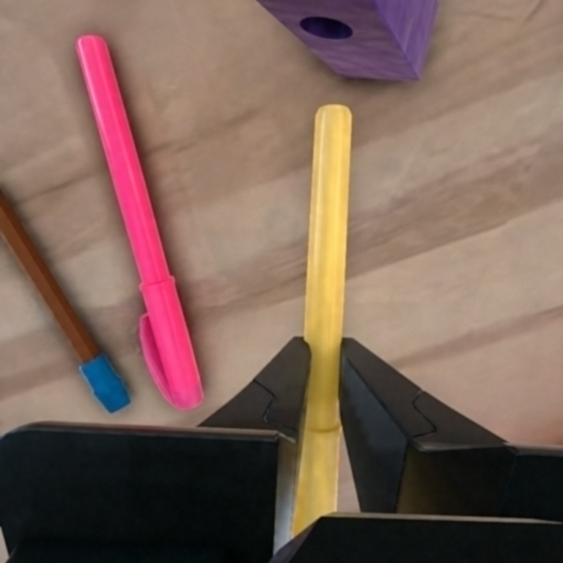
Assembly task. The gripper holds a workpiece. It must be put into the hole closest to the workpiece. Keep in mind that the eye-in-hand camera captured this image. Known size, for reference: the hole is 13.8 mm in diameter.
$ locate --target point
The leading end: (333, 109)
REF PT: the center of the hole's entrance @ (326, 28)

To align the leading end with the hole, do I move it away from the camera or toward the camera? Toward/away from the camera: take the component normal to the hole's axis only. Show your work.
Leading end at (333, 109), hole at (326, 28)
Gap along the axis ≈ 19.1 mm
Pushed straight in, it lands at (350, 26)
Its miss has a component of 6.5 px toward the camera
Scale that way ≈ 1.55 px/mm
Offset = 6.5 / 1.55 = 4.2 mm
=> Away
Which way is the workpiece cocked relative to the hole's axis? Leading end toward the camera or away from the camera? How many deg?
Away, 9°
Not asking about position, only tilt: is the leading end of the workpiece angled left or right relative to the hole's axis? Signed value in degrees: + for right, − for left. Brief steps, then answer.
Leading end at (333, 109)
50 mm back along its center line: (324, 304)
If it were straight, that would be at (296, 294)
The difference has a component of 27.7 px right
At about 3.62 px/mm, that's 27.7 / 3.62 = 7.7 mm
Its rear end leans asin(7.7 / 50) = 9° that way, so its leading end points left
=> -9
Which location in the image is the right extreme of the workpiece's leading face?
(351, 110)
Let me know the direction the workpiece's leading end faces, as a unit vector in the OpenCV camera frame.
[0.04, -1.00, -0.09]
